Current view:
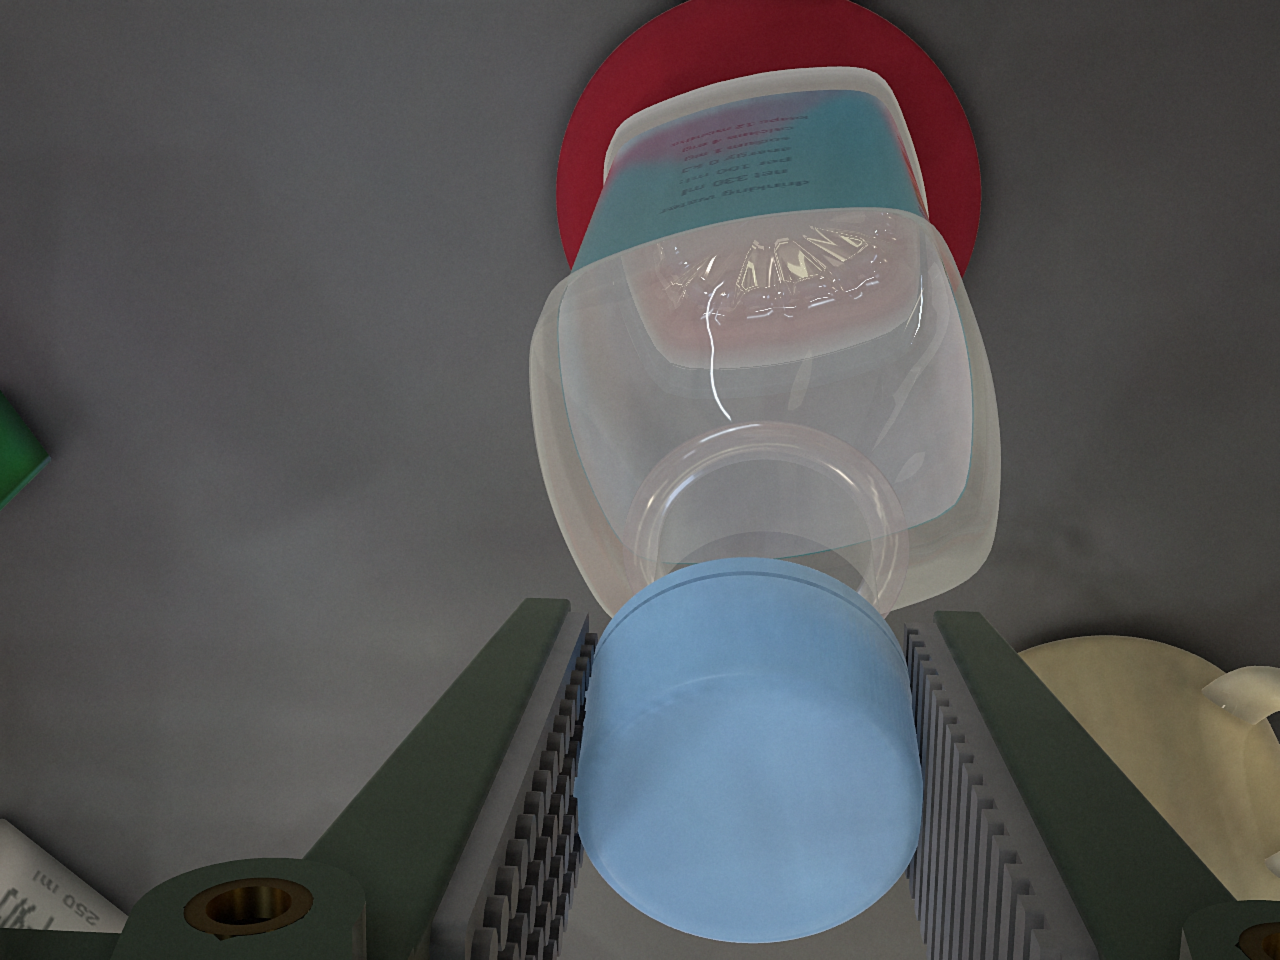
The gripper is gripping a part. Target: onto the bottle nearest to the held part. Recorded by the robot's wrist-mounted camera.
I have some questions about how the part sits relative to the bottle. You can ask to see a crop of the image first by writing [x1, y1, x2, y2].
[460, 310, 1080, 930]
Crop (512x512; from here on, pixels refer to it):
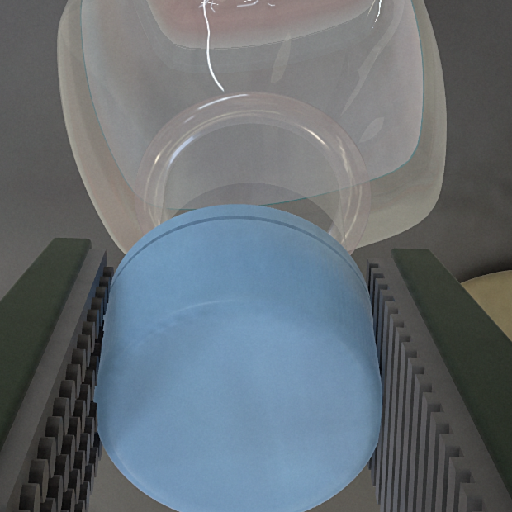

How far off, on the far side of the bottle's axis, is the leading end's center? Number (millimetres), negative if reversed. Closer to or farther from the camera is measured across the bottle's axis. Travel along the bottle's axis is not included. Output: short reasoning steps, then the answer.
Leading end at (237, 315), bottle at (251, 202)
Gap along the axis ≈ 30.4 mm
Pushed straight on, it lands at (240, 191)
Its miss has a component of 10.4 px towards the camera
Scale that way ≈ 6.16 px/mm
Offset = 10.4 / 6.16 = 1.7 mm
Answer: -1.7

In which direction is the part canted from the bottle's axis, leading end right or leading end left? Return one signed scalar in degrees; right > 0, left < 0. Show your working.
Leading end at (237, 315)
10 mm back along its center line: (237, 368)
If it were straight, that would be at (236, 367)
The difference has a component of 1.1 px right
At about 8.97 px/mm, that's 1.1 / 8.97 = 0.1 mm
Its tail end leans asin(0.1 / 10) = 1° that way, so its leading end points left
Answer: -1

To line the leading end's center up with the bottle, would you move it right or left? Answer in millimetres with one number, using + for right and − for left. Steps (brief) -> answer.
Leading end at (237, 315), bottle at (251, 202)
Gap along the axis ≈ 30.4 mm
Pushed straight on, it lands at (240, 191)
Its miss has a component of 11.1 px left
Scale that way ≈ 7.07 px/mm
Offset = 11.1 / 7.07 = 1.6 mm
Answer: 1.6

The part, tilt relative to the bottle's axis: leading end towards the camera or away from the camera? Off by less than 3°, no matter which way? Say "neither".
neither

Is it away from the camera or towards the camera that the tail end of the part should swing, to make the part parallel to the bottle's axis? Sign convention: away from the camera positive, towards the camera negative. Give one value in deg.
-1
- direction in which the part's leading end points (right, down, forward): [0.07, -0.47, 0.88]
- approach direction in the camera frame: [0.08, -0.45, 0.89]
